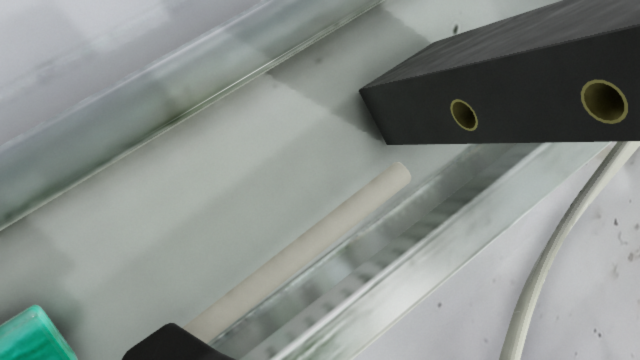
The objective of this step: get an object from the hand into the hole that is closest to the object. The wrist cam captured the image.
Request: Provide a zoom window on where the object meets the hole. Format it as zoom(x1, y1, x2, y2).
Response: zoom(310, 50, 540, 280)
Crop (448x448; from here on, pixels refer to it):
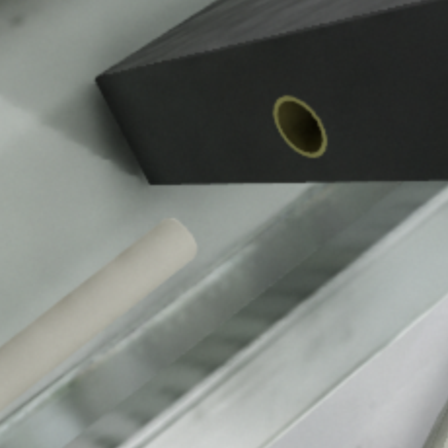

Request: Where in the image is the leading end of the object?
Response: (182, 235)

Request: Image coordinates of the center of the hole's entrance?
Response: (299, 127)

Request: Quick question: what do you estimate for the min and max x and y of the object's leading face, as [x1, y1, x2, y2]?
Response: [166, 215, 199, 255]

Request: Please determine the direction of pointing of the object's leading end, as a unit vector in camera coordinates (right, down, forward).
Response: [0.78, -0.59, 0.21]

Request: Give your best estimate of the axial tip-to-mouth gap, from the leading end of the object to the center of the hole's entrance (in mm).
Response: 30 mm

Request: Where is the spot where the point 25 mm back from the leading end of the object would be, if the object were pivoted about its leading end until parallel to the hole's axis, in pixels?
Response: (50, 330)

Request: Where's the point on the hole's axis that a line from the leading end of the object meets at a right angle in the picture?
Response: (160, 225)

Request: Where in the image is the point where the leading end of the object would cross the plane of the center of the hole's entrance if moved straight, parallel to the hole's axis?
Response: (324, 133)

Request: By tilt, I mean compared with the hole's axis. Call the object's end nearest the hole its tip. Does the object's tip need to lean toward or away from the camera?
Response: It needs to lean away from the camera.

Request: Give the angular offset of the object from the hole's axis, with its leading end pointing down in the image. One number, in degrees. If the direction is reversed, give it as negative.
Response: -2

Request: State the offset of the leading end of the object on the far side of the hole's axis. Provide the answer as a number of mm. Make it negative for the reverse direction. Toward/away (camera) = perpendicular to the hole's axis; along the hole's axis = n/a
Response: -4

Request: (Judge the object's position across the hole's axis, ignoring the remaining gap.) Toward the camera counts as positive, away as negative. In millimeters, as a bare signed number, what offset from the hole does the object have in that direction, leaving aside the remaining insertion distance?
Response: 4
